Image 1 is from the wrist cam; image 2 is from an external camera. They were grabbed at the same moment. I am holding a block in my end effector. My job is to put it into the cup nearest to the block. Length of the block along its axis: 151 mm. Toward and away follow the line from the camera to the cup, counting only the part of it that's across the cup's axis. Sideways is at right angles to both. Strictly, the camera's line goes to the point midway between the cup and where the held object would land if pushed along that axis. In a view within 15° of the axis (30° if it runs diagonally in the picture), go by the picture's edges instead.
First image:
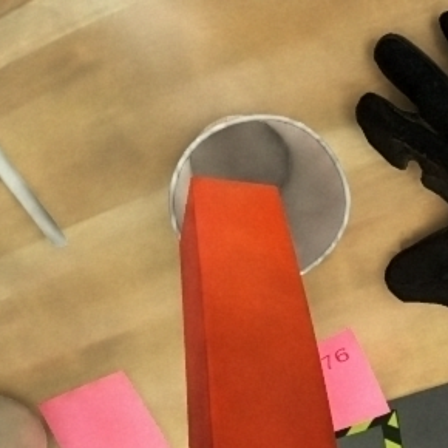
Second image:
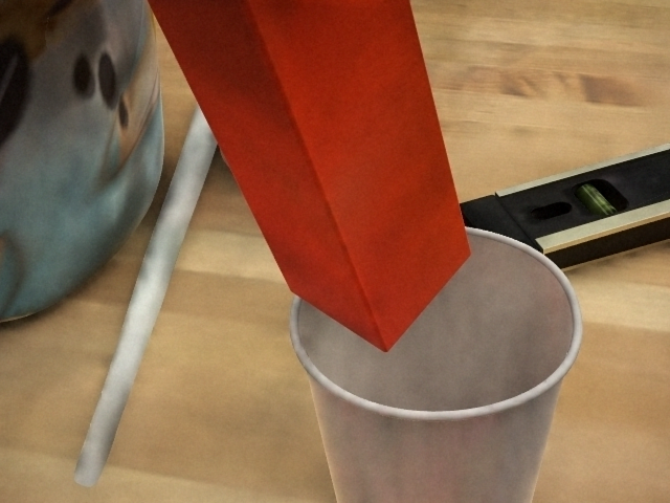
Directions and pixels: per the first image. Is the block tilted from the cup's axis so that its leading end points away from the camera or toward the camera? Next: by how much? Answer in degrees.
toward, 19°
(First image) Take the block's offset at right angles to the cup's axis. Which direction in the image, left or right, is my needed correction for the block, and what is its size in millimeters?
Right, 15.7 mm
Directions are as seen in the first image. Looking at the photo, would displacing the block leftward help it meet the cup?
No
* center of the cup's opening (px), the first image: (261, 204)
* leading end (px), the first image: (226, 215)
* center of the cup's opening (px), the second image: (435, 311)
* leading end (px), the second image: (380, 273)
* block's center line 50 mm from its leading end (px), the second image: (339, 160)
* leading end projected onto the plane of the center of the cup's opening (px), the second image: (381, 296)
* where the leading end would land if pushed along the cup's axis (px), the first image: (224, 209)
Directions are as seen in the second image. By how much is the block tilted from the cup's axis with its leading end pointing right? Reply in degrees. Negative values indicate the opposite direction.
10
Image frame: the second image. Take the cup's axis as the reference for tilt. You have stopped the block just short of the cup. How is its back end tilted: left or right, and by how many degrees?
Left, 10°
